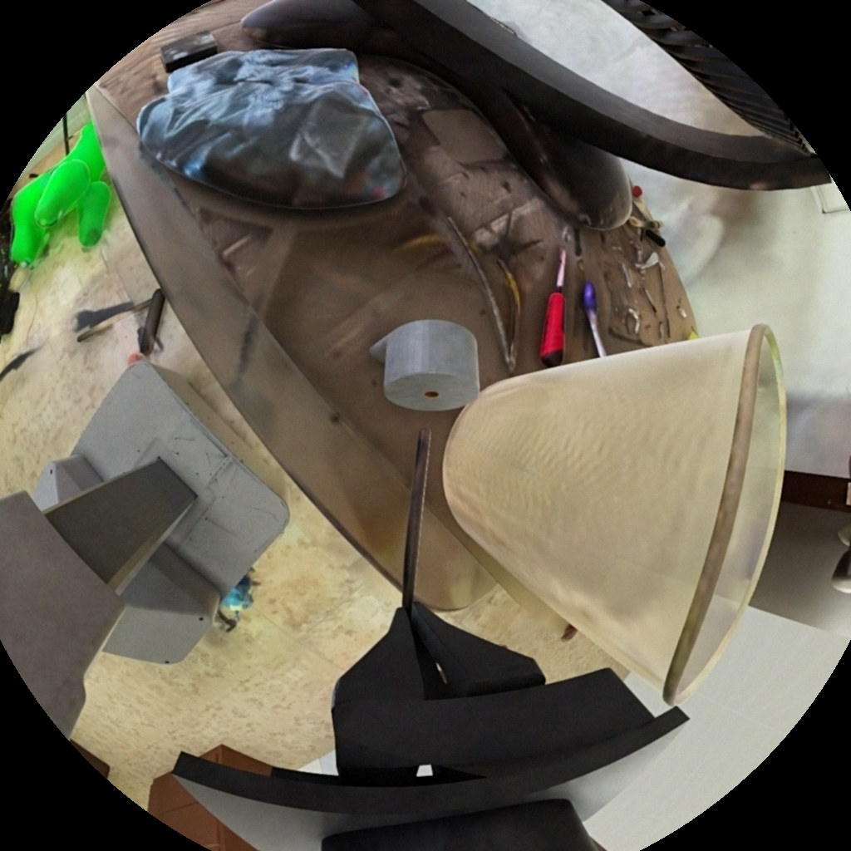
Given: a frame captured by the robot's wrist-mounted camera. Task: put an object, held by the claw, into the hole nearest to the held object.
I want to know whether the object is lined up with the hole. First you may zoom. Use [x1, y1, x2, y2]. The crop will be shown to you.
[360, 370, 480, 490]
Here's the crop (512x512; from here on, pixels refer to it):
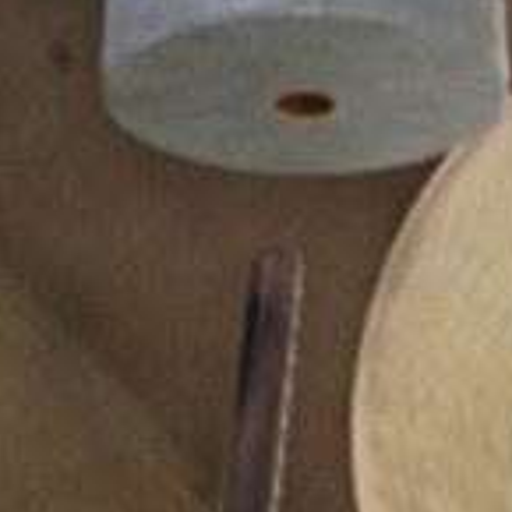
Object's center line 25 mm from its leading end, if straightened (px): (274, 500)
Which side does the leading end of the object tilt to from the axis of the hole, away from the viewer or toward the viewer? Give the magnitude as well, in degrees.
Toward, 14 deg
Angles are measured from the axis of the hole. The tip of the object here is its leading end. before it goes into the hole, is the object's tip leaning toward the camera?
yes
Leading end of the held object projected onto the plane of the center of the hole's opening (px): (279, 97)
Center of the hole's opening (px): (304, 104)
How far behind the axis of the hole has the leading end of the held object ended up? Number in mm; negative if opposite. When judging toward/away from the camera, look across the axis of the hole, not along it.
-1.7
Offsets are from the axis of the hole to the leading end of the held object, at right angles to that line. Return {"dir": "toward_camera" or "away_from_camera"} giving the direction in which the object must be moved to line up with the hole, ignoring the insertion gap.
{"dir": "away_from_camera"}
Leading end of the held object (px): (277, 242)
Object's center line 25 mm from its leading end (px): (254, 499)
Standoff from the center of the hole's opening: 15.2 mm
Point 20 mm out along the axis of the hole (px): (302, 295)
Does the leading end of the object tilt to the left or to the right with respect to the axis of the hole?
Right
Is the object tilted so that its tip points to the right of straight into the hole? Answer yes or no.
yes
